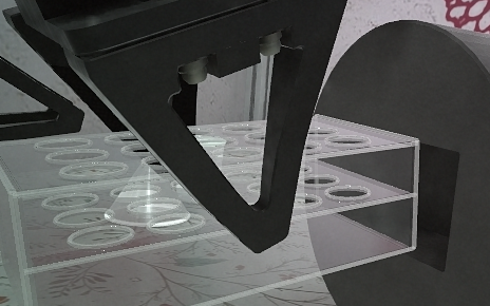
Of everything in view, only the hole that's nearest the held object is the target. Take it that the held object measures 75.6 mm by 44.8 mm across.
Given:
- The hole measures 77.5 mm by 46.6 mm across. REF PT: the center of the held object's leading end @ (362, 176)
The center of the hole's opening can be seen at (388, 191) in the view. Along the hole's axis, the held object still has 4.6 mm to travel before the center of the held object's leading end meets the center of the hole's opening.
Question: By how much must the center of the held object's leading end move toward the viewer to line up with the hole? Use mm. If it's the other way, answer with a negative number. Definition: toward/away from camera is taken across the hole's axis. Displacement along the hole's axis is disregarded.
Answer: 12.1

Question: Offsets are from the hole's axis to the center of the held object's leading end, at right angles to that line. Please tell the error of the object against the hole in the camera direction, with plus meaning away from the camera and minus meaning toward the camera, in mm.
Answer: +12.1 mm

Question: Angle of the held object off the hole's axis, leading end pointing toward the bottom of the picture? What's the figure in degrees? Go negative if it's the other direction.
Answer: -6

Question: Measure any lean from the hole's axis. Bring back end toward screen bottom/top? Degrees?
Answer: Toward screen top, 6°

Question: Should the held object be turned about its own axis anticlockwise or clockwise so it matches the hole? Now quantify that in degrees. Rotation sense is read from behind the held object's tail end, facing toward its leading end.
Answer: 0°

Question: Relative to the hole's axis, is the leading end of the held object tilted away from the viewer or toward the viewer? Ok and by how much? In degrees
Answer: Toward, 2°

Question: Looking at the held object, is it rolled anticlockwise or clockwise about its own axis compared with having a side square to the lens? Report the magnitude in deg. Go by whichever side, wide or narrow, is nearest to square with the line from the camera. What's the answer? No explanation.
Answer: Clockwise, 17°
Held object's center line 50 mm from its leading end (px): (254, 193)
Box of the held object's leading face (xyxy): [316, 113, 420, 250]
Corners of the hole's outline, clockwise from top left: (342, 123), (460, 152), (444, 273), (333, 220)
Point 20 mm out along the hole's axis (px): (349, 193)
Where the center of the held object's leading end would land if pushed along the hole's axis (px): (371, 175)
